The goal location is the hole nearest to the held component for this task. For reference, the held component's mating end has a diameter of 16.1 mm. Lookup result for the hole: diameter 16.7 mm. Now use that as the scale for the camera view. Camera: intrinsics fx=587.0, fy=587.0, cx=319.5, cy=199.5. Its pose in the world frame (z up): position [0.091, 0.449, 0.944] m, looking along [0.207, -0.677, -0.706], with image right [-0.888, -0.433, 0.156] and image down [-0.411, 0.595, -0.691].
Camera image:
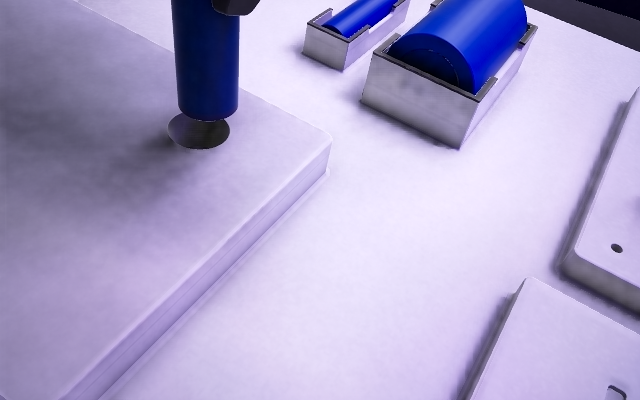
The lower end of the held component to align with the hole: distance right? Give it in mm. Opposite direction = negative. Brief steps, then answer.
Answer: Bottom at (208, 104), hole at (198, 128)
Gap along the axis ≈ 7.9 mm
Pushed straight in, it lands at (207, 127)
Its miss has a component of 8.9 px right
Scale that way ≈ 3.65 px/mm
Offset = 8.9 / 3.65 = 2.4 mm
Answer: -2.4

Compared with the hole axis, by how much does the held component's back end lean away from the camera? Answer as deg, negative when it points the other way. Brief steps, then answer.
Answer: If it were straight, the held component would be seen about 53° from end-on
It's seen about 55° from end-on
Its back end leans 55 - 53 = 2° farther from the camera, so its bottom points closer to the camera
Answer: 2

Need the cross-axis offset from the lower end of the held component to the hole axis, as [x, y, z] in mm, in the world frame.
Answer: [1.6, 2.0, 0.0]

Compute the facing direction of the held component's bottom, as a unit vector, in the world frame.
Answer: [-0.06, 0.01, -1.00]

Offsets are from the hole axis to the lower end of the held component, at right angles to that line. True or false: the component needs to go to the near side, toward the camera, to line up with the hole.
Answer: True

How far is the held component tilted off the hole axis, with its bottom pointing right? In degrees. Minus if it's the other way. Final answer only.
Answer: 3

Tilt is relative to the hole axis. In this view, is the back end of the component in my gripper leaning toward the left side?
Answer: Yes

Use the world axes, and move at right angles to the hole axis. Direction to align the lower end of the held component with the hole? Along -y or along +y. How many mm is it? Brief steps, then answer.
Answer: Move right ≈ -2.4 mm, along [-0.84, -0.55, 0.00]
Move farther from the camera ≈ -0.8 mm, along [0.55, -0.84, 0.00]
y: -2.4 × -0.55 + -0.8 × -0.84 = 2.0 mm
Answer: 2.0 mm +y

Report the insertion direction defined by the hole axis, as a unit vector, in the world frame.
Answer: [0.00, 0.00, -1.00]
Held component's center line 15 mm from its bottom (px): (207, 55)
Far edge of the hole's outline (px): (199, 110)
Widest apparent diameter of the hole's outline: 62 px
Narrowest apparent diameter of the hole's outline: 38 px
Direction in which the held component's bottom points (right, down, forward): [-0.11, 0.72, 0.69]
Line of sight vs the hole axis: 50°
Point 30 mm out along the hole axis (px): (200, 33)
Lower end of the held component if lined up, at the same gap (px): (199, 106)
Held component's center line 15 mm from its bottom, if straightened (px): (209, 57)
